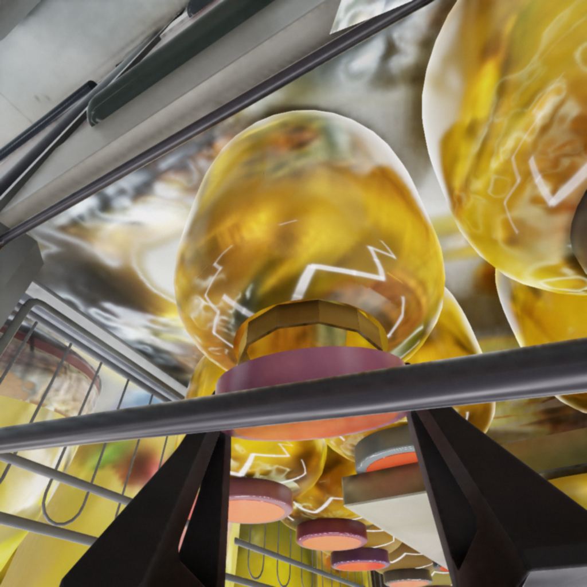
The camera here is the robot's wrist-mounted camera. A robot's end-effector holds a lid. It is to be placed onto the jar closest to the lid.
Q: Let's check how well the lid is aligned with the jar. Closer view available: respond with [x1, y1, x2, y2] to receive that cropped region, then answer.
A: [230, 240, 490, 500]
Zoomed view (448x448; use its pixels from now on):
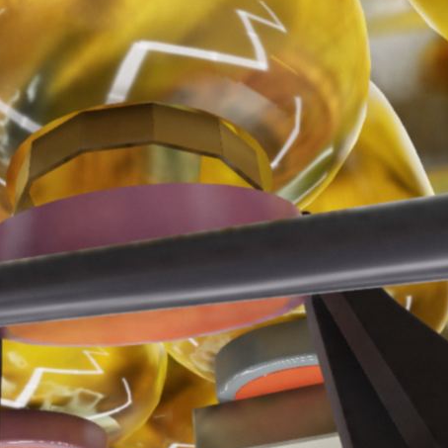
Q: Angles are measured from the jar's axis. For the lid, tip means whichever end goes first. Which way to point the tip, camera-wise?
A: Away from the camera.
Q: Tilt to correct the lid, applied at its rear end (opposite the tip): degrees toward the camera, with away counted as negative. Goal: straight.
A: 14°
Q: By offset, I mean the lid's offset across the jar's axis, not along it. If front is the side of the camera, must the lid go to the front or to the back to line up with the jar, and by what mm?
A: To the back, 8.8 mm.
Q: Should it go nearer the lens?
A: No
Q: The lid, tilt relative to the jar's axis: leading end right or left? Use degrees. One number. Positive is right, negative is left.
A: -4
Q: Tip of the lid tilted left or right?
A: Left
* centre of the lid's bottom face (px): (140,246)
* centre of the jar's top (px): (140,222)
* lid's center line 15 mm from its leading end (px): (147,316)
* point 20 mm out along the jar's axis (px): (143,298)
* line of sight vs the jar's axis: 57°
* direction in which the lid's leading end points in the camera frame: [-0.09, -0.86, 0.51]
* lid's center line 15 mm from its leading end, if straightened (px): (142,310)
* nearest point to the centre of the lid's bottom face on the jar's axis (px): (142,266)
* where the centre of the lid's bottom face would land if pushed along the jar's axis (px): (138,201)
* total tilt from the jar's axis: 15°
